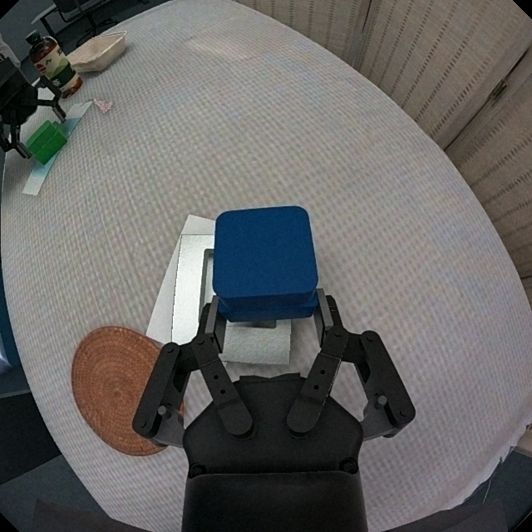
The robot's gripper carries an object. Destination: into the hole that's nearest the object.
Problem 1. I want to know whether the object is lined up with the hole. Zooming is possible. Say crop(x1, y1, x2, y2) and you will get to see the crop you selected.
crop(140, 180, 390, 430)
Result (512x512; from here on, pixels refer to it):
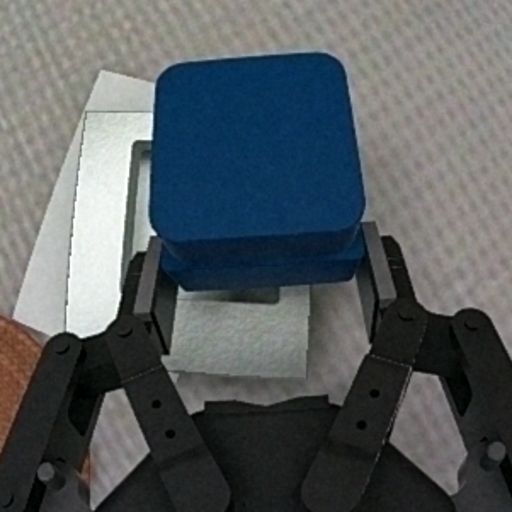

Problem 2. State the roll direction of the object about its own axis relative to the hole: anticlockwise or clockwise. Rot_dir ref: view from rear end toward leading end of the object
anticlockwise
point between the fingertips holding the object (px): (264, 249)
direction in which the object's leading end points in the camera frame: [0.06, 0.42, 0.91]
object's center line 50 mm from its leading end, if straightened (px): (260, 180)
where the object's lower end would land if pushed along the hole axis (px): (263, 212)
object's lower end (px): (262, 206)

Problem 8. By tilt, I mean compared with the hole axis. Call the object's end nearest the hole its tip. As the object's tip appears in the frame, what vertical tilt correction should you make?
Tip tilted up

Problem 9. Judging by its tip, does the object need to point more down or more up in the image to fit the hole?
up
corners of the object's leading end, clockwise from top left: (182, 139), (335, 128), (354, 281), (180, 292)
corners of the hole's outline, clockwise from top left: (132, 139), (286, 145), (279, 306), (118, 295)

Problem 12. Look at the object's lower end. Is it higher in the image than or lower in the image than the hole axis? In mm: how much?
higher, 3.1 mm

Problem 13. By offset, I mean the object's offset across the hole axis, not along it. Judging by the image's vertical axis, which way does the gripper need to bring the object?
Down
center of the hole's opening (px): (202, 220)
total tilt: 13 deg
